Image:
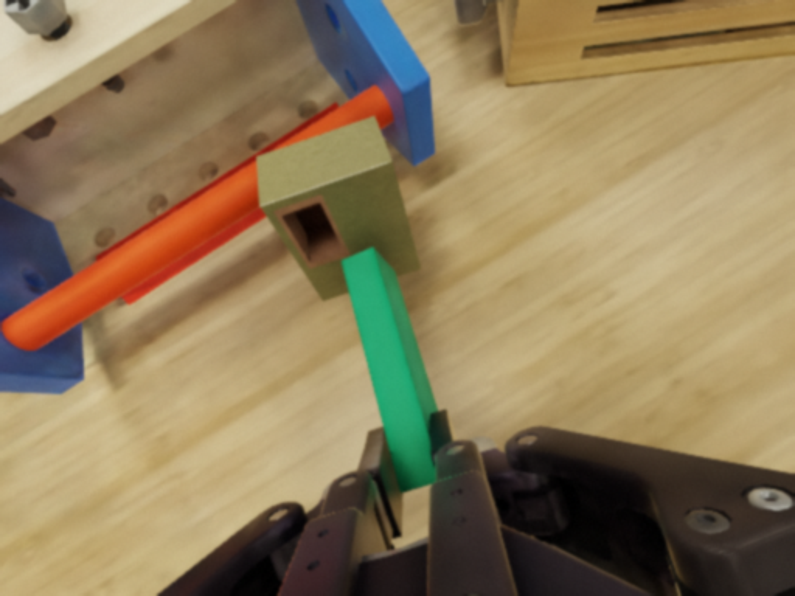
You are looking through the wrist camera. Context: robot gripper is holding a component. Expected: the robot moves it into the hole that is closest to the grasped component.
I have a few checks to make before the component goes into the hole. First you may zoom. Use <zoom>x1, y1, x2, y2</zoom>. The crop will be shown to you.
<zoom>110, 90, 530, 510</zoom>
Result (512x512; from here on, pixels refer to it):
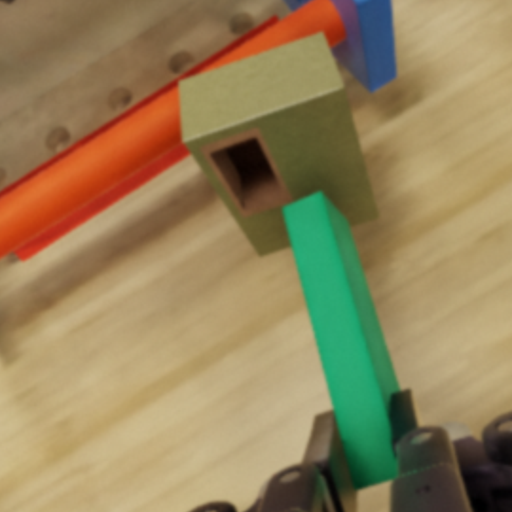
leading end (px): (316, 214)
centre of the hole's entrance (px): (250, 176)
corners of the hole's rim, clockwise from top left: (208, 153), (256, 136), (286, 197), (244, 210)
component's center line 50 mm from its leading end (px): (354, 347)
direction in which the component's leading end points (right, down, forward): [-0.27, -0.89, 0.37]
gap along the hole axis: 8.2 mm
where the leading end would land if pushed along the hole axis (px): (312, 197)
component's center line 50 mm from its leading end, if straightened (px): (349, 336)

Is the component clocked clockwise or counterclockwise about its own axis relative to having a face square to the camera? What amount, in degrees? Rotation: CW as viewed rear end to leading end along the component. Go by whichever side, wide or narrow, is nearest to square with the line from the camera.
counterclockwise, 14.7°

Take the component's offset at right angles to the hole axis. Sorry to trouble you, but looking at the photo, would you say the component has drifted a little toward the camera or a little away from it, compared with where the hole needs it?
away

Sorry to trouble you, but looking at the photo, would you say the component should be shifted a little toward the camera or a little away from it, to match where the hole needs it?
toward

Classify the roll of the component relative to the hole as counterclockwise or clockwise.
counterclockwise

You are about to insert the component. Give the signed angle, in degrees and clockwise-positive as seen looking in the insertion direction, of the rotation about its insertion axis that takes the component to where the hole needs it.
+9.6°

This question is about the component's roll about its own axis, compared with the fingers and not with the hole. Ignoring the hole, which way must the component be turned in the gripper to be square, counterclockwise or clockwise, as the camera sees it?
It must be turned clockwise in the gripper.

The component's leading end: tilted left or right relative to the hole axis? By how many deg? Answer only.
left, 1.9°

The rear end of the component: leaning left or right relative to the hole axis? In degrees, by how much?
right, 1.9°

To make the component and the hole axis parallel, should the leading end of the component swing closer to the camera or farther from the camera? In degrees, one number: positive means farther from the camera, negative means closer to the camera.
13.9
